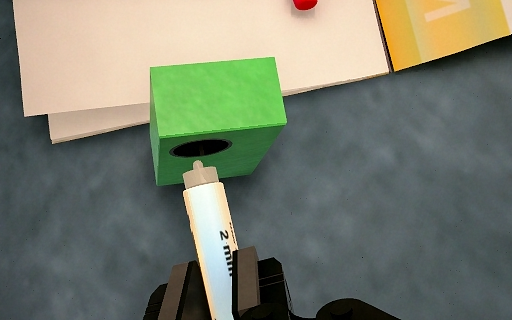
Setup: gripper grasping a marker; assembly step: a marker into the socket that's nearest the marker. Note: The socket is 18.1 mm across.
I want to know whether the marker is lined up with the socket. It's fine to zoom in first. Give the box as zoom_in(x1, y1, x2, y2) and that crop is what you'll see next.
zoom_in(120, 90, 350, 320)
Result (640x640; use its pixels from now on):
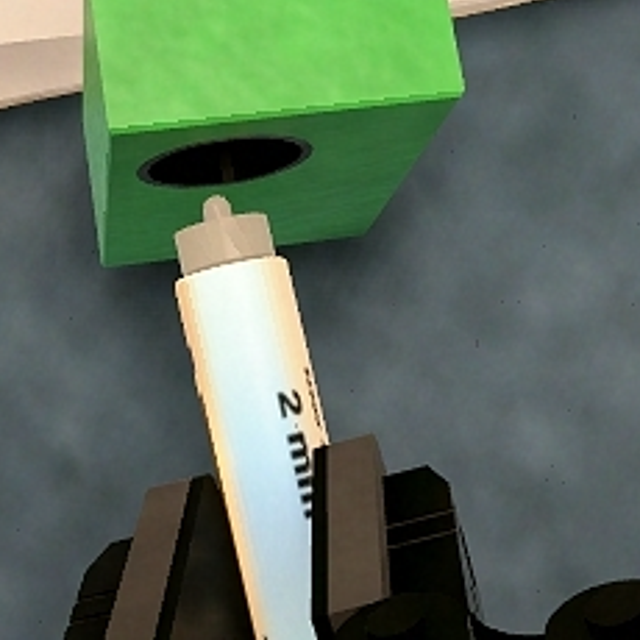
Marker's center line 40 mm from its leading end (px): (290, 537)
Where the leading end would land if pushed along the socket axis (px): (209, 165)
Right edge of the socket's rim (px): (302, 151)

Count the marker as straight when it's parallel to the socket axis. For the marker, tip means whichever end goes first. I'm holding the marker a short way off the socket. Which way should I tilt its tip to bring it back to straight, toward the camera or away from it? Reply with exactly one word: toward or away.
away

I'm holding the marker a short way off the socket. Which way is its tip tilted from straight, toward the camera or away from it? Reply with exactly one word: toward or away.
toward
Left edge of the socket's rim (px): (148, 174)
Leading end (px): (213, 196)
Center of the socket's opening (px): (225, 162)

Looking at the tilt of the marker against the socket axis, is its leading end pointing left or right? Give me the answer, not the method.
Left

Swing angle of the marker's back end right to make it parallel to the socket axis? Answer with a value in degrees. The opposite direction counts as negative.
-4

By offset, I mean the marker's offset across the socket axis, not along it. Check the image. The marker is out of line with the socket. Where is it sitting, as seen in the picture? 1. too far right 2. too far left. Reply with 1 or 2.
2
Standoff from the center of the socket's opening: 4 mm
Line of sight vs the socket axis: 75°
